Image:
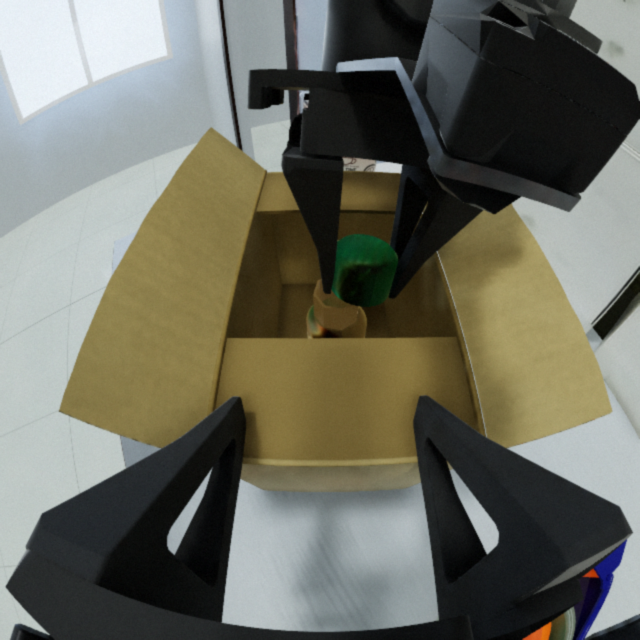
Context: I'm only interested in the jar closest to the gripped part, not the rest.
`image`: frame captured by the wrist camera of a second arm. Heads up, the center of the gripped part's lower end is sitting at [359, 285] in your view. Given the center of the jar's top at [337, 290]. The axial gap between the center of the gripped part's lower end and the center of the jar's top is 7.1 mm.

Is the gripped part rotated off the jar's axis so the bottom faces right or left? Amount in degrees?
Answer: Left, 4°

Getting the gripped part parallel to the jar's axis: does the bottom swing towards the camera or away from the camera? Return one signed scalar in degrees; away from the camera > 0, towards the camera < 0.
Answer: 7

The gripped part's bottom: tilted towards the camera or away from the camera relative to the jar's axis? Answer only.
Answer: Towards

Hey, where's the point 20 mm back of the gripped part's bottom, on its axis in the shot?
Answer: [366, 255]

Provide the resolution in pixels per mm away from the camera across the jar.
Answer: 1.4

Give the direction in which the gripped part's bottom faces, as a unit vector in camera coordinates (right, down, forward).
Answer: [-0.08, 0.66, 0.75]

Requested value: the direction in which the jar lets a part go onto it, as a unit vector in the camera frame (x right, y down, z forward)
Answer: [0.01, 0.58, 0.81]

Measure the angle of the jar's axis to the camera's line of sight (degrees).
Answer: 41°

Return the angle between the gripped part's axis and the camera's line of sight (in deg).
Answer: 49°

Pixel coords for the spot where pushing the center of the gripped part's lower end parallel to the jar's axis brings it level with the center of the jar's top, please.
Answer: [358, 294]

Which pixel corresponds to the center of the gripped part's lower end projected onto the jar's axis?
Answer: [337, 282]
